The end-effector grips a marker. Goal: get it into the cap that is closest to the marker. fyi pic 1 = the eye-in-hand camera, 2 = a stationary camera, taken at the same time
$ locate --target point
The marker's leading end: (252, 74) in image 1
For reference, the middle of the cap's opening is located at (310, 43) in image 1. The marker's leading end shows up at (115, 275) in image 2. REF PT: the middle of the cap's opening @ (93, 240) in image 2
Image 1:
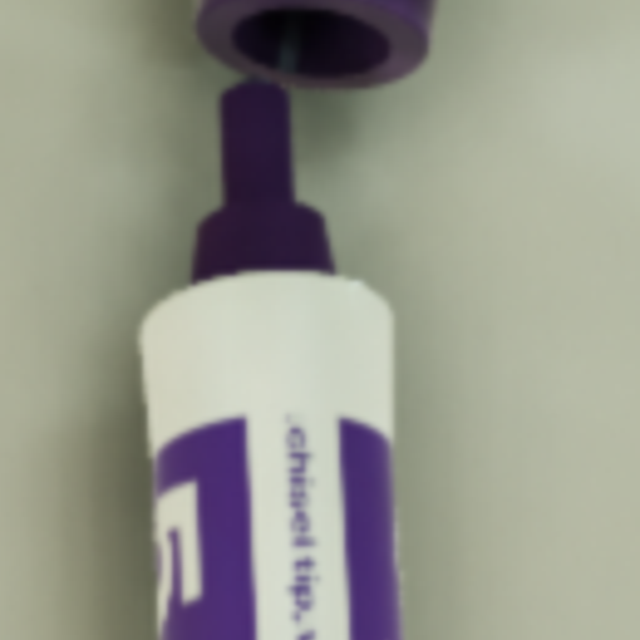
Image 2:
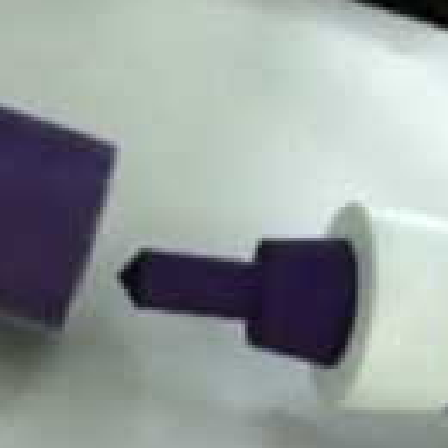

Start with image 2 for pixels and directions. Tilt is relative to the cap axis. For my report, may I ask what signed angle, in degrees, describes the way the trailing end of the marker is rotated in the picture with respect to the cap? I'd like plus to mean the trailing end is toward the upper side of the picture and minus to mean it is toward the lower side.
+10°
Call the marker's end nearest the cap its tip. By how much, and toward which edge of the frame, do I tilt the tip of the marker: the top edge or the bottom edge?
10° toward the top edge
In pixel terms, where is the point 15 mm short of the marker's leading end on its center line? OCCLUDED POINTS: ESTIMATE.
(291, 297)
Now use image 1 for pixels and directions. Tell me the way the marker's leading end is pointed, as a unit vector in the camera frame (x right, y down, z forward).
[-0.01, -0.97, 0.25]
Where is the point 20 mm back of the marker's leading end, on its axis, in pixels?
(265, 336)
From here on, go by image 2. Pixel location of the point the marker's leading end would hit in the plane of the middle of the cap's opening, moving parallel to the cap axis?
(84, 265)
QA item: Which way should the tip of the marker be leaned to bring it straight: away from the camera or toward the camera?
The tip should be leaned 5° away from the camera.
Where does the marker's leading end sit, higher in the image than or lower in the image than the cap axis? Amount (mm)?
2 mm lower
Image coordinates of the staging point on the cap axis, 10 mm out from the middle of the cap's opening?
(205, 275)
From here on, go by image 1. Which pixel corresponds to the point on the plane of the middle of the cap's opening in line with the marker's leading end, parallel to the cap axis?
(257, 39)
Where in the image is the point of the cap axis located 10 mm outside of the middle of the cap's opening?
(292, 178)
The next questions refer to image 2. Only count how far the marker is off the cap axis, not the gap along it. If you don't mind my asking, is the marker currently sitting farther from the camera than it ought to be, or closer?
closer
